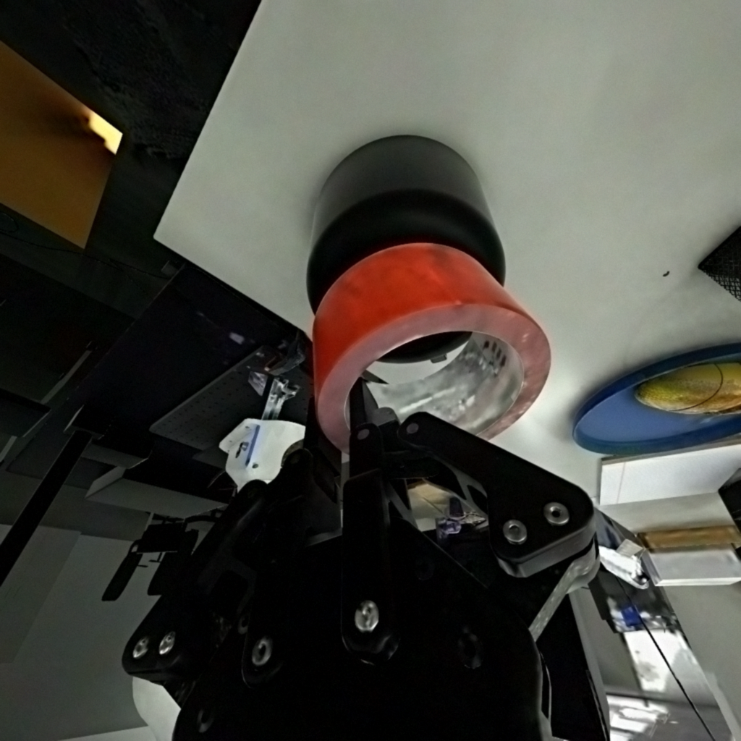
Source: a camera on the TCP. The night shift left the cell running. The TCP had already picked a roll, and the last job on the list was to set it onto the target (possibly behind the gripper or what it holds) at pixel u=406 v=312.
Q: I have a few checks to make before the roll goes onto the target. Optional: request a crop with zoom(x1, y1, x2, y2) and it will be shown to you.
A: zoom(280, 110, 610, 440)
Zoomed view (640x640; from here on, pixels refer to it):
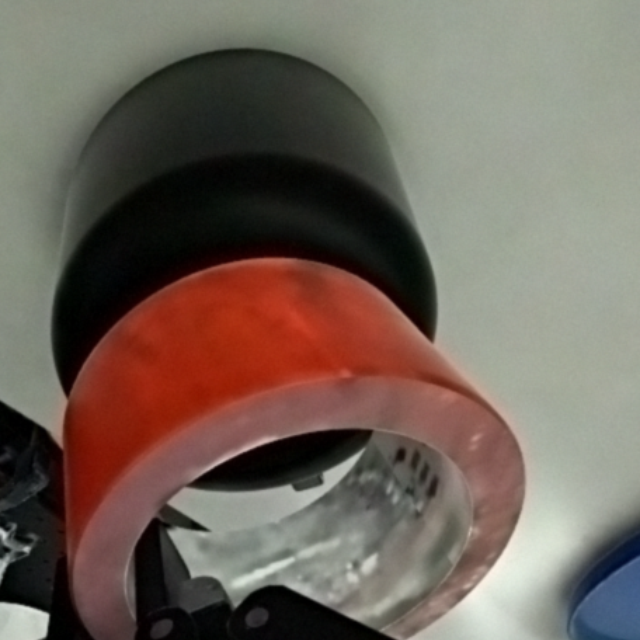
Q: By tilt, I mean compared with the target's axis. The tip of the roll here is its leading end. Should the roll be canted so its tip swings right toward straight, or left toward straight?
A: Right
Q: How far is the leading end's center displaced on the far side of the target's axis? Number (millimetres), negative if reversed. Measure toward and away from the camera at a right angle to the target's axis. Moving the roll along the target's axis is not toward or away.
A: -2
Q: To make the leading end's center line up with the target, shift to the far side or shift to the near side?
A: Far side
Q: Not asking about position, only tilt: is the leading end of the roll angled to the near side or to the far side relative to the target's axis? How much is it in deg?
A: 6 degrees to the far side
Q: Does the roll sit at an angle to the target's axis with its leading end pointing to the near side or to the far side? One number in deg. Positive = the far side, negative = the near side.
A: 6
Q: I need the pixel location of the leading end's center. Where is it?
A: (245, 435)
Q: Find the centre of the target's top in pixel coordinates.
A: (245, 392)
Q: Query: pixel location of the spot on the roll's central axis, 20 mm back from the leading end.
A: (264, 483)
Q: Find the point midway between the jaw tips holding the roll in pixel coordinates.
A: (125, 563)
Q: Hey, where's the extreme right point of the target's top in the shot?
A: (386, 375)
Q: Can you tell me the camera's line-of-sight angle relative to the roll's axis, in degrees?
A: 41
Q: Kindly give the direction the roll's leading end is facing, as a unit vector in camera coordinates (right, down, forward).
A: [-0.16, -0.69, 0.71]
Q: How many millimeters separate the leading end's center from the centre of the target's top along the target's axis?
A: 20 mm
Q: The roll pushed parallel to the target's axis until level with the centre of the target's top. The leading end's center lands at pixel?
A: (241, 388)
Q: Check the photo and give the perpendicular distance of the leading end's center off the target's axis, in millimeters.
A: 2
